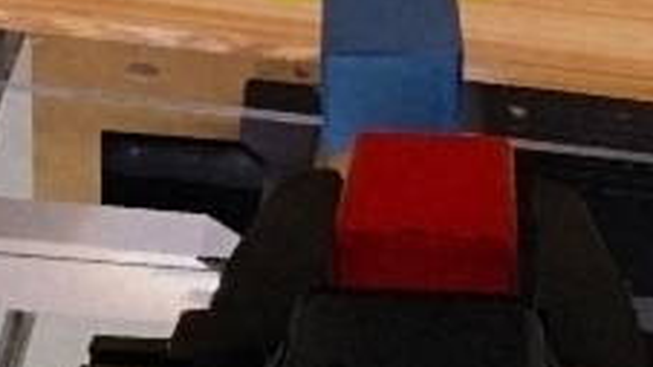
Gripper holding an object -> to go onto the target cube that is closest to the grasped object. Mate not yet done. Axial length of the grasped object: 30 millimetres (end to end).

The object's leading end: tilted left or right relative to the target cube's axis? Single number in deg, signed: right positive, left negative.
+5
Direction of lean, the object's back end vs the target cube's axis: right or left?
left
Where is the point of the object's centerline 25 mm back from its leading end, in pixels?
x=425, y=283
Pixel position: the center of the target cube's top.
x=392, y=105
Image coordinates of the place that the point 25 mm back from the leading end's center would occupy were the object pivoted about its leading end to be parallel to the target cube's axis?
x=438, y=307
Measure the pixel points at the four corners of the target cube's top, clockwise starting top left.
x=318, y=52, x=465, y=50, x=461, y=155, x=324, y=157
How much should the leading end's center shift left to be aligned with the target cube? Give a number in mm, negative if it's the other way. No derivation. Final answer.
+6.6
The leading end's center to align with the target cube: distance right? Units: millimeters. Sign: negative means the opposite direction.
-6.6
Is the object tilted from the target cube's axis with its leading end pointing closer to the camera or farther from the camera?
farther
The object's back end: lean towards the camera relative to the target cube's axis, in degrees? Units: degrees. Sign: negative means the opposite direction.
+13
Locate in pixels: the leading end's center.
x=431, y=198
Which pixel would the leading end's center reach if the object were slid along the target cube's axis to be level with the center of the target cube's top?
x=424, y=106
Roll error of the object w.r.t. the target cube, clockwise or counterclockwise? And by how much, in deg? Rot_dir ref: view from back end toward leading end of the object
0°
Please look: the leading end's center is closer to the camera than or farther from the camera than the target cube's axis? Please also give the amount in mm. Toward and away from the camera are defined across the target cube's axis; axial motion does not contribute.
farther, 0.6 mm
